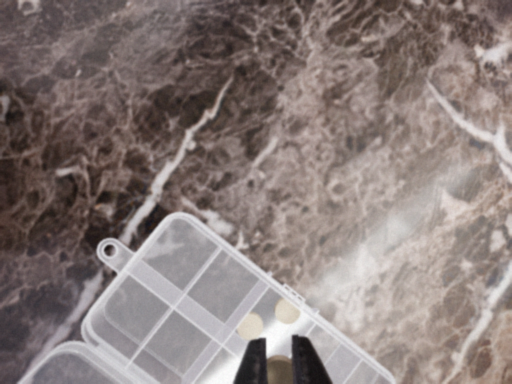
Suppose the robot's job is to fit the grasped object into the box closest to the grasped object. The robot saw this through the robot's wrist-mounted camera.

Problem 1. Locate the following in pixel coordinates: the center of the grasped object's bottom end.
(279, 370)
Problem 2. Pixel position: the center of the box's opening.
(269, 333)
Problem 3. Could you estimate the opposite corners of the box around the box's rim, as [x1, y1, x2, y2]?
[223, 286, 315, 381]
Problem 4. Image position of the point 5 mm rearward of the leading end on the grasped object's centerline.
(279, 380)
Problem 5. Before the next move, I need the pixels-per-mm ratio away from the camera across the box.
2.4
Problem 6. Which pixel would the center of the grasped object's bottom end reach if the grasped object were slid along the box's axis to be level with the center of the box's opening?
(270, 333)
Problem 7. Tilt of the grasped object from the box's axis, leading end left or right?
right
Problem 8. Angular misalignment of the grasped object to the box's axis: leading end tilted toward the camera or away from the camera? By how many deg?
toward, 1 degree
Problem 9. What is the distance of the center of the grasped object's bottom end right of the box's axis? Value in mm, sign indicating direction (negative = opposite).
0
